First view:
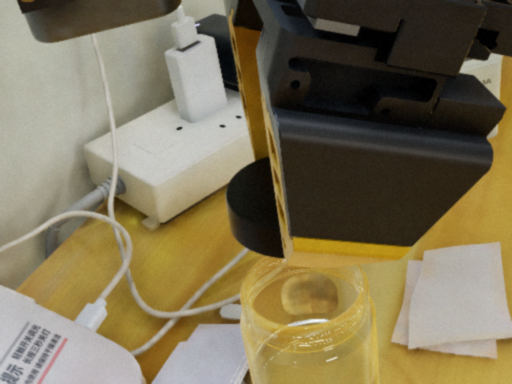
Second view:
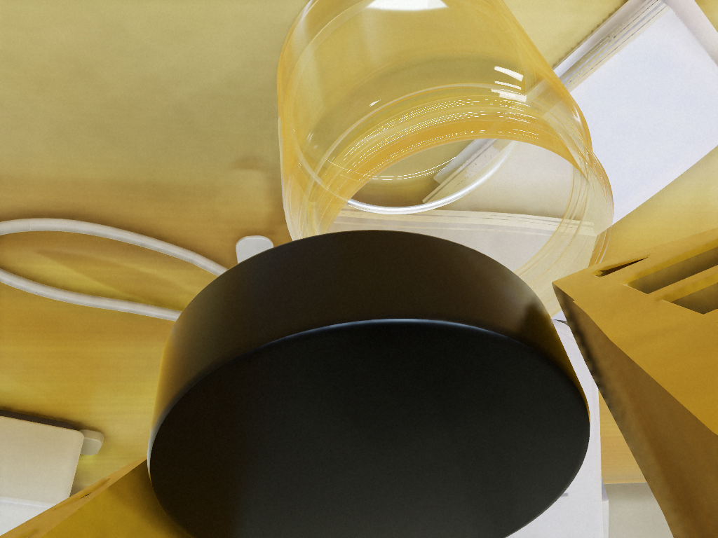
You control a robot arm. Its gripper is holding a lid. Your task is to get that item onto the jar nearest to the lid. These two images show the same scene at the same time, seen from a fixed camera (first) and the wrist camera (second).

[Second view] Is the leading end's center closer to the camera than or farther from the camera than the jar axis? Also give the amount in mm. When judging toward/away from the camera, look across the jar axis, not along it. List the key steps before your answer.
The second view: leading end at x=362, y=381, jar at x=460, y=260
The first view: leading end at x=298, y=217, jar at x=303, y=284
Let g be the gap along the axis, d the offset away from the second view's camera, and s the offset to the right in the second view
s ≈ -16.7 mm
In the second view it looks 10.5 mm out along the axis: 0.71 g + 0.7 d + 0.09 s = 10.5
In the first view it looks 1.5 mm across the axis (right is positive): -1.0 d - 0.09 s = 1.5
Solving: g = 16.9 mm, d = 0.0 mm
Final answer: 0.0 mm
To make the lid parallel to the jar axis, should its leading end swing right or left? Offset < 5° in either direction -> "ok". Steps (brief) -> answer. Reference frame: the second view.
Leading end at x=362, y=381
10 mm back along its center line: x=372, y=448
If it were straight, that would be at x=373, y=450
The difference has a component of 0.6 px left
At about 8.62 px/mm, that's 0.6 / 8.62 = 0.1 mm
Its rear end leans asin(0.1 / 10) = 1° that way, so its leading end points right
Final answer: ok
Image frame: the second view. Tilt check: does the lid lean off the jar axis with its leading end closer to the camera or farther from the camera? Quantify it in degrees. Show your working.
If it were straight, the lid would be seen about 53° from end-on
It's seen about 50° from end-on
Its rear end leans 53 - 50 = 3° closer to the camera, so its leading end points farther from the camera
Final answer: farther, 3°
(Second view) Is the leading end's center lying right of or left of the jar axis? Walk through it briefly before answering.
Leading end at x=362, y=381, jar at x=460, y=260
Gap along the axis ≈ 16.8 mm
Pushed straight on, it lands at x=348, y=288
Its miss has a component of 115.7 px left
Scale that way ≈ 6.94 px/mm
Offset = 115.7 / 6.94 = 16.7 mm
Final answer: left
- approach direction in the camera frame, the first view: [0.14, 0.82, 0.56]
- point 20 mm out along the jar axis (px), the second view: x=498, y=370
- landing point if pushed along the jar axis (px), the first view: x=303, y=254
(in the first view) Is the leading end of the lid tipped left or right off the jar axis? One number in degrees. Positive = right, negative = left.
-3
